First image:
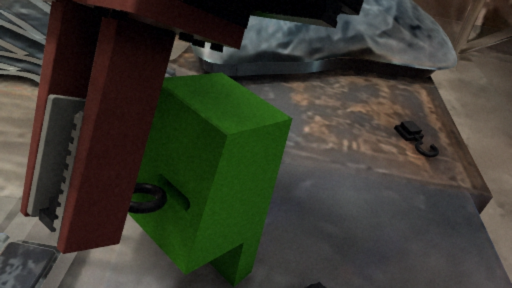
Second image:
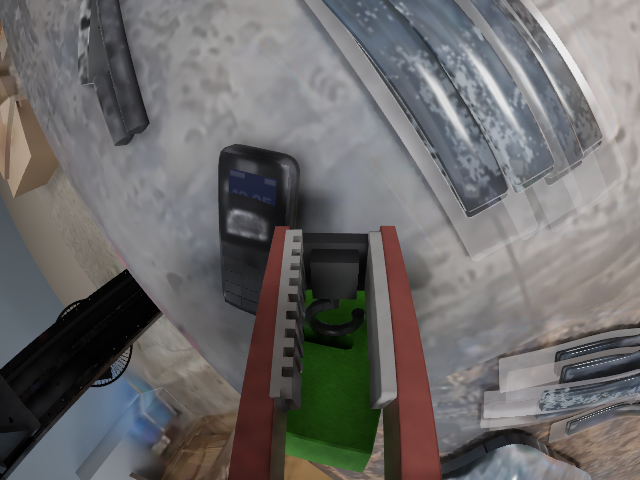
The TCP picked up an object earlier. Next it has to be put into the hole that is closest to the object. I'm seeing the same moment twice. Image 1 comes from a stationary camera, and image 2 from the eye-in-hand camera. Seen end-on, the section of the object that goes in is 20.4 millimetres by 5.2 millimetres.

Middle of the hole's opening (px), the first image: [173, 192]
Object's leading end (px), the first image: [162, 191]
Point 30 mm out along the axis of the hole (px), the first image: [103, 216]
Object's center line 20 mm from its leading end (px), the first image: [117, 204]
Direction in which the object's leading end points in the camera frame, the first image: [0.65, -0.15, 0.75]
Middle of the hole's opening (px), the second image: [325, 338]
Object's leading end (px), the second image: [334, 334]
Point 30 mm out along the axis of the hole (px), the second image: [321, 280]
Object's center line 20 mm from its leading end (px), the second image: [334, 298]
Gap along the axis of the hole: 0.0026 m
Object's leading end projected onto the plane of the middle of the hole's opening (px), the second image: [334, 338]
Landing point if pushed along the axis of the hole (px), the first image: [167, 189]
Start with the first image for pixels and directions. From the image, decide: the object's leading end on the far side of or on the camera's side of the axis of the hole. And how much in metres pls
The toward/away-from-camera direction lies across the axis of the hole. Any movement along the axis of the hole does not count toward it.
0.0027 m to the far side
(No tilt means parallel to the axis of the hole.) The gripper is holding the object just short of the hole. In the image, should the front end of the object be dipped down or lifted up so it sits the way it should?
up
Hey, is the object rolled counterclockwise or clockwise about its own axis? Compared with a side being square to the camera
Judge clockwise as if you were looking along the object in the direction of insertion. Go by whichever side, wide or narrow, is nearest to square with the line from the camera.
Clockwise
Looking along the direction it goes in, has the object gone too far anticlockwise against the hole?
Yes
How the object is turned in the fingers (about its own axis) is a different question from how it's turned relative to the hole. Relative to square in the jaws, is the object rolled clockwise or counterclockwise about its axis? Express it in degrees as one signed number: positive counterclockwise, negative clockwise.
-2
